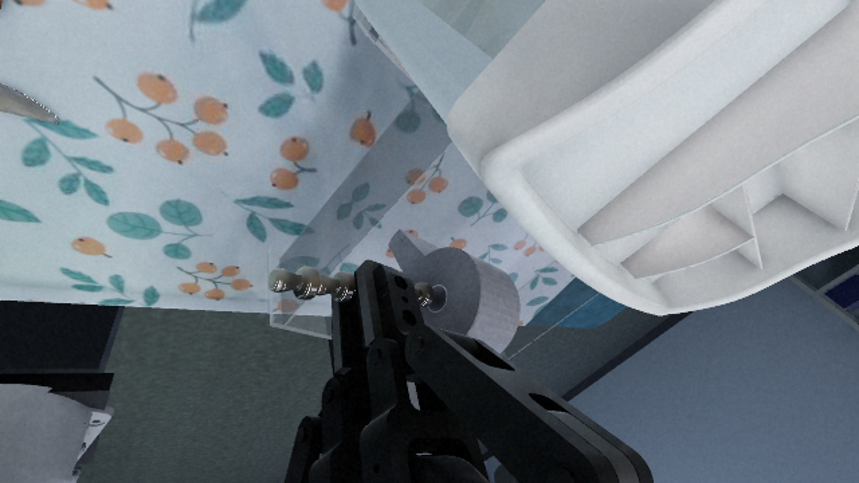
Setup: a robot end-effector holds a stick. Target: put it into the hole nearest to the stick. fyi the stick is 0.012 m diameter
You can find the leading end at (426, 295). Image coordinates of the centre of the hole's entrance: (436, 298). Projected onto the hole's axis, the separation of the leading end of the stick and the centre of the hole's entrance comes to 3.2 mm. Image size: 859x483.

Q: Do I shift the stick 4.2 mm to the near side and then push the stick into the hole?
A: Not yet. Tilt the stick's rear end 7.9° toward the top of the picture and 5.3° to the far side, pivoting on its leading end. Then make that move, and push it straight in.
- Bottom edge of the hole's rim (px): (432, 310)
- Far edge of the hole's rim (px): (428, 295)
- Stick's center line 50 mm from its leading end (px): (342, 286)
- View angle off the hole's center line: 44.7°
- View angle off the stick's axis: 41.7°
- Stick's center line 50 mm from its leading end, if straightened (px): (341, 267)
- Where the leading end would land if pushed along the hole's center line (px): (430, 296)
